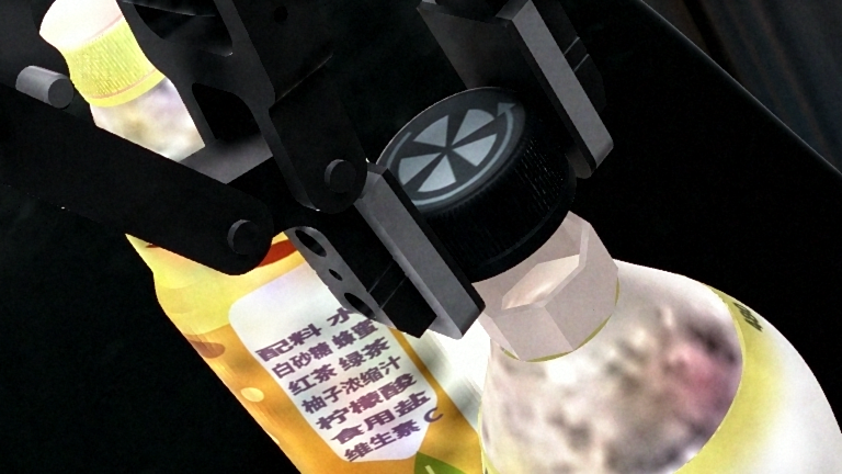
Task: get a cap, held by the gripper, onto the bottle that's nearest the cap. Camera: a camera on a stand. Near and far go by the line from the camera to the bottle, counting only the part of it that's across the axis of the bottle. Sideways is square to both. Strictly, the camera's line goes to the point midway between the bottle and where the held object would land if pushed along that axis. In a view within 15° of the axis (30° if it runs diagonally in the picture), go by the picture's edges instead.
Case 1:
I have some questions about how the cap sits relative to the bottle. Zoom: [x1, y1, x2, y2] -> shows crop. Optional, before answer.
[360, 90, 630, 360]
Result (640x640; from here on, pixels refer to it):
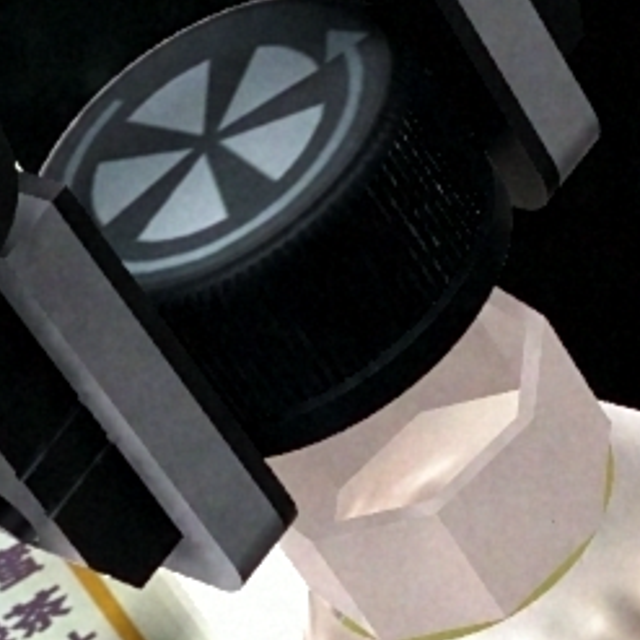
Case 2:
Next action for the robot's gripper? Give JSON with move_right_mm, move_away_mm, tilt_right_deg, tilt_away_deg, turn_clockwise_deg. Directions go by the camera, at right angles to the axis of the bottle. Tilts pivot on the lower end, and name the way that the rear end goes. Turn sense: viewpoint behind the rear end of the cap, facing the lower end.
{"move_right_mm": 0.1, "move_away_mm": 0.0, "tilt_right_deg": 2, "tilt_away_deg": -4, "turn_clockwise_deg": 0}
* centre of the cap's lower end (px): (316, 296)
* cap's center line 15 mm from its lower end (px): (216, 153)
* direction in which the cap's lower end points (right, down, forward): [0.49, 0.66, 0.56]
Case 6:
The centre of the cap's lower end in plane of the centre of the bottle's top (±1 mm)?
no
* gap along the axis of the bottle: 12 mm
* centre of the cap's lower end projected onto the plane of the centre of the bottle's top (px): (387, 403)
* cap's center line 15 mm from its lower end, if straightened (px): (225, 156)
